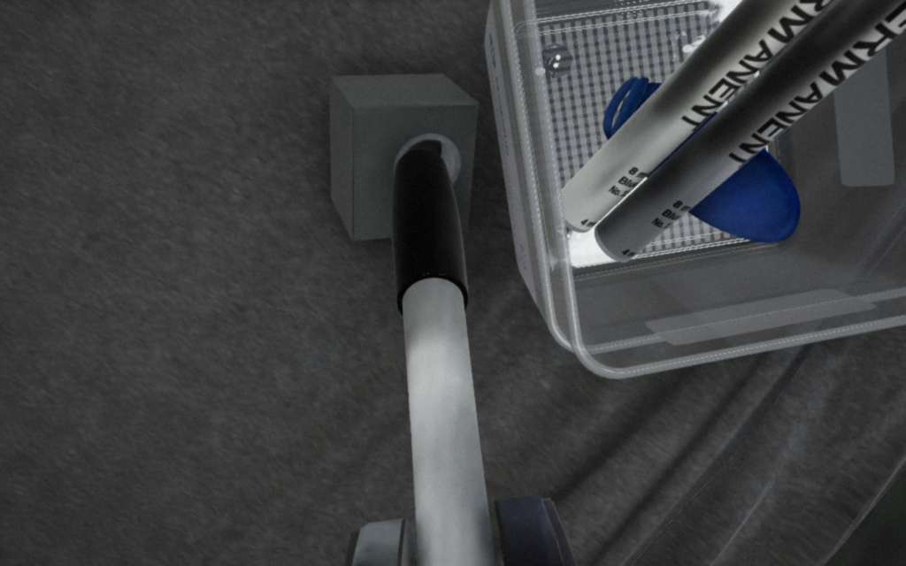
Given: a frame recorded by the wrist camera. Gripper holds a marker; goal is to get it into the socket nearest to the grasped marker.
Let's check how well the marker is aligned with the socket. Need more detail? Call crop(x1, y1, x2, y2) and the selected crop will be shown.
crop(280, 60, 580, 360)
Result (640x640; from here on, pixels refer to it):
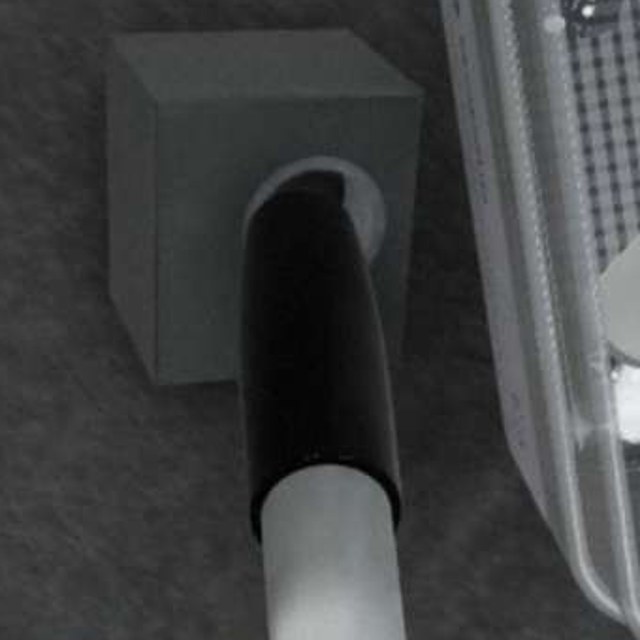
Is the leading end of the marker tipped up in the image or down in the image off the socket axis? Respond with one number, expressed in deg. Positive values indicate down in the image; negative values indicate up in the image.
-7
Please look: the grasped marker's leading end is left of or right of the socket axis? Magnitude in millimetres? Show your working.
Leading end at [300, 233], socket at [314, 229]
Gap along the axis ≈ 12.7 mm
Pushed straight in, it lands at [270, 196]
Its miss has a component of 43.6 px left
Scale that way ≈ 7.68 px/mm
Offset = 43.6 / 7.68 = 5.7 mm
So: left, 5.7 mm
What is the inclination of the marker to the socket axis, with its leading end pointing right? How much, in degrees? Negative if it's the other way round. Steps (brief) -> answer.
Leading end at [300, 233]
50 mm back along its center line: [325, 502]
If it were straight, that would be at [459, 430]
The difference has a component of 128.8 px left
At about 10.3 px/mm, that's 128.8 / 10.3 = 12.5 mm
Its back end leans asin(12.5 / 50) = 14° that way, so its leading end points right
So: 14
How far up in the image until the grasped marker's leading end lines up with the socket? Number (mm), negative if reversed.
-5.2
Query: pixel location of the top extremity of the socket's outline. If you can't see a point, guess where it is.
[313, 169]
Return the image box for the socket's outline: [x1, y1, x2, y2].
[254, 169, 373, 286]
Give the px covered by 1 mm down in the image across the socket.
7.4
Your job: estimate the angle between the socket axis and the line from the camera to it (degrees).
28°
